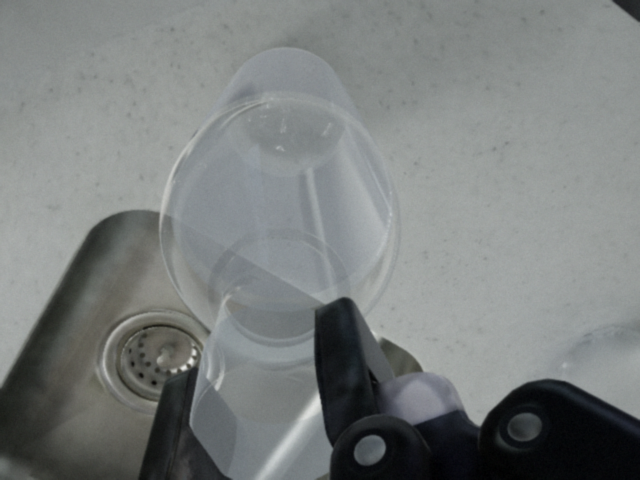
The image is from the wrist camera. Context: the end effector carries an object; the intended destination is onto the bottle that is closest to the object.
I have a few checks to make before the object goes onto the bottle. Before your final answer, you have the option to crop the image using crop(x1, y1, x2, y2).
crop(40, 150, 370, 480)
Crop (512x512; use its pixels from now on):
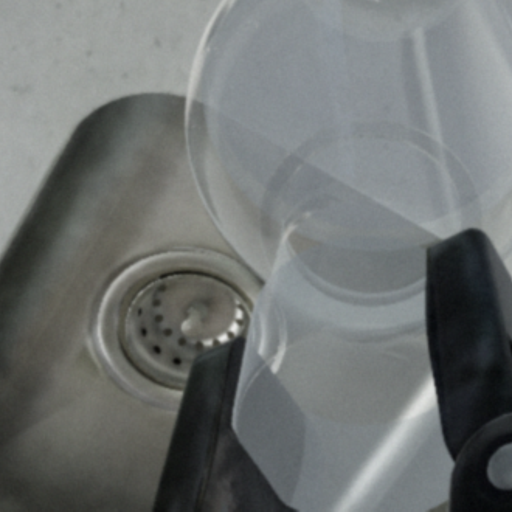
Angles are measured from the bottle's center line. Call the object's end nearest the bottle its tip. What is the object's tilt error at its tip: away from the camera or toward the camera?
The tip is off by 6° toward the camera.
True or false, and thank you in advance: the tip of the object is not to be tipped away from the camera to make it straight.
False
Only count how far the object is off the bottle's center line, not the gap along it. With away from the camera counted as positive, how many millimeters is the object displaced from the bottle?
3.8 mm
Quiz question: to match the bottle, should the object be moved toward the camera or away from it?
Toward it
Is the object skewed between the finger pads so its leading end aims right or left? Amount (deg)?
right, 1°
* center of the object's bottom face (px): (366, 335)
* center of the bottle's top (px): (371, 230)
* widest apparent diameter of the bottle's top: 225 px
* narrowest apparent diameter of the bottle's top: 203 px
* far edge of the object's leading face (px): (363, 425)
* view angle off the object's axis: 37°
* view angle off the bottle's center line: 25°
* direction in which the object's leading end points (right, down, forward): [-0.04, -0.44, 0.90]
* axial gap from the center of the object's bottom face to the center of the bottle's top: 2.32 cm
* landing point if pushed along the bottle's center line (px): (370, 253)
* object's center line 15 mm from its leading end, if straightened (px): (364, 404)
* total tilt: 6°
